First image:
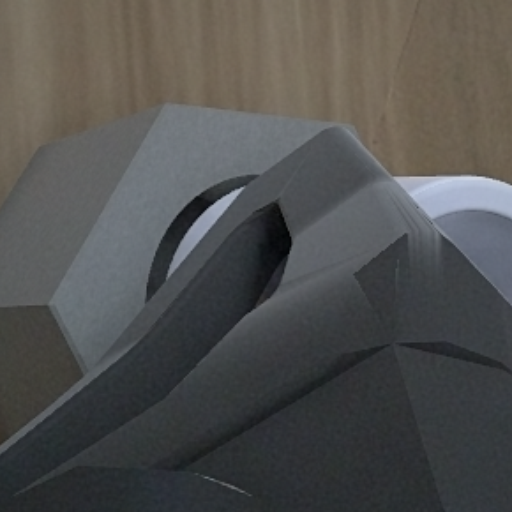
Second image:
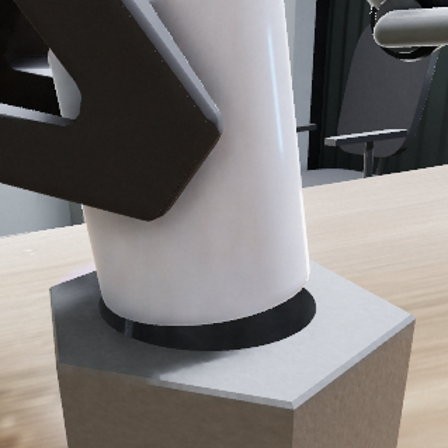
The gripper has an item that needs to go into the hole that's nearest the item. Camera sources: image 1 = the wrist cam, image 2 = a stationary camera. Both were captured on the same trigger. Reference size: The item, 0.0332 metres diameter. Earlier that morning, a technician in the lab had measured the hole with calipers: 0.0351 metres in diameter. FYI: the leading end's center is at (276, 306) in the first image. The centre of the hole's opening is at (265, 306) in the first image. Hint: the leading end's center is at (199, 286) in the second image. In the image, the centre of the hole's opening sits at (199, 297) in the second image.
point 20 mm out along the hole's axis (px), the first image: (355, 303)
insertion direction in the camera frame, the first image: [-0.57, 0.13, 0.81]
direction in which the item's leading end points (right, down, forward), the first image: [-0.50, 0.04, 0.87]
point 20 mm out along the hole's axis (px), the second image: (196, 183)
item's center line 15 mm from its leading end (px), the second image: (185, 200)
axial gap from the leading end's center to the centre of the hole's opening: 2.3 mm
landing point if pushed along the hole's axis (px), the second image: (200, 298)
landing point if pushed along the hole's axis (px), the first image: (267, 306)
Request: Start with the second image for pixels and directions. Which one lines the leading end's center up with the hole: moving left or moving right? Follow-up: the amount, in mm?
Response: 0.0 mm
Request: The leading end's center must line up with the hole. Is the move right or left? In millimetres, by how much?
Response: 0.0 mm
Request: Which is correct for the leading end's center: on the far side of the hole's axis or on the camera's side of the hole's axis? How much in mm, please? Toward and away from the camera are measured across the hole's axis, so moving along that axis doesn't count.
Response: camera's side, 0.2 mm
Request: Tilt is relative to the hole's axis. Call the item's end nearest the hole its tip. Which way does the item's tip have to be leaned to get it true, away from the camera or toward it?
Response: Away
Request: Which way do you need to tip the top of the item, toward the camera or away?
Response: toward
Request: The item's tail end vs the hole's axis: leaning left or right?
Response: left
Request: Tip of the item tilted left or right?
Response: Right
